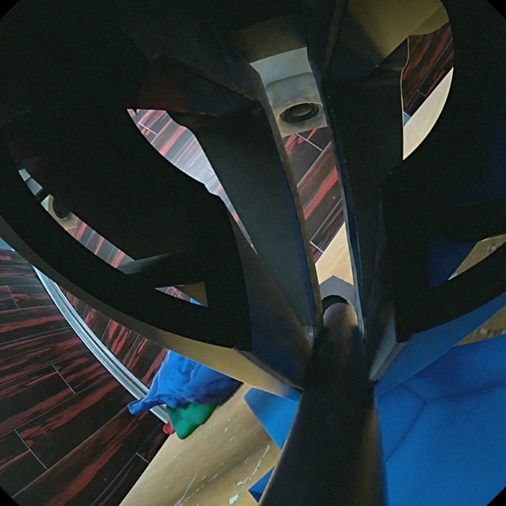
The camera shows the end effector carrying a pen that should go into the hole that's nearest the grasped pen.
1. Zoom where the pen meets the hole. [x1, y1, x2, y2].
[290, 280, 400, 390]
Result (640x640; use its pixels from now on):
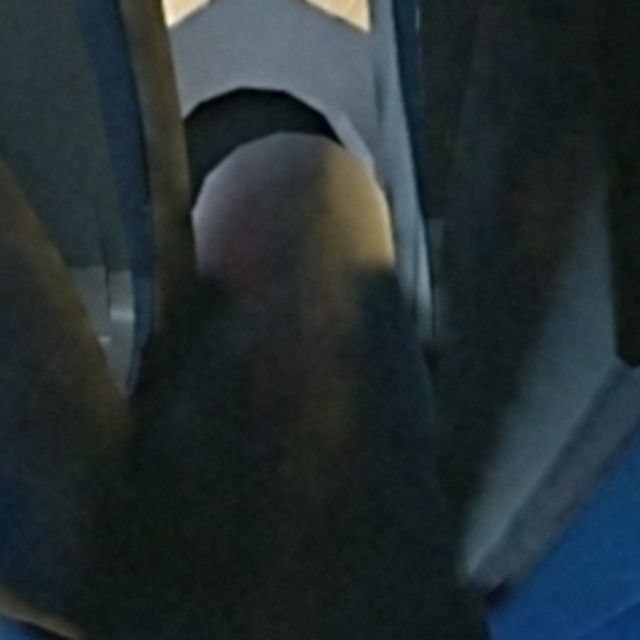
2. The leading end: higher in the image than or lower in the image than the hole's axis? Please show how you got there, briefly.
Leading end at (289, 223), hole at (261, 200)
Gap along the axis ≈ 9.3 mm
Pushed straight in, it lands at (276, 211)
Its miss has a component of 11.0 px toward the bottom of the picture
Scale that way ≈ 15.89 px/mm
Offset = 11.0 / 15.89 = 0.7 mm
So: Lower
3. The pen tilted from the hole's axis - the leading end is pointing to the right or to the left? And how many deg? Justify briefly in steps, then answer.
Leading end at (289, 223)
30 mm back along its center line: (289, 449)
If it were straight, that would be at (360, 292)
The difference has a component of 66.1 px to the left
At about 28.21 px/mm, that's 66.1 / 28.21 = 2.3 mm
Its rear end leans asin(2.3 / 30) = 4° that way, so its leading end points to the right
So: 4° right
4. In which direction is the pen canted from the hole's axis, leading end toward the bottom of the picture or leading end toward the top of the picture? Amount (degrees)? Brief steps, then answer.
Leading end at (289, 223)
30 mm back along its center line: (289, 449)
If it were straight, that would be at (360, 292)
The difference has a component of 157.2 px toward the bottom of the picture
At about 27.75 px/mm, that's 157.2 / 27.75 = 5.7 mm
Its rear end leans asin(5.7 / 30) = 11° that way, so its leading end points toward the top of the picture
So: 11° up
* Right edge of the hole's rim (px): (378, 194)
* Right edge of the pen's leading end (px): (386, 220)
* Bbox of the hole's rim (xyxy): [145, 83, 376, 316]
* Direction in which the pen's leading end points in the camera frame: [0.34, 0.00, 0.94]
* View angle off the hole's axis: 5°
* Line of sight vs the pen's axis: 16°
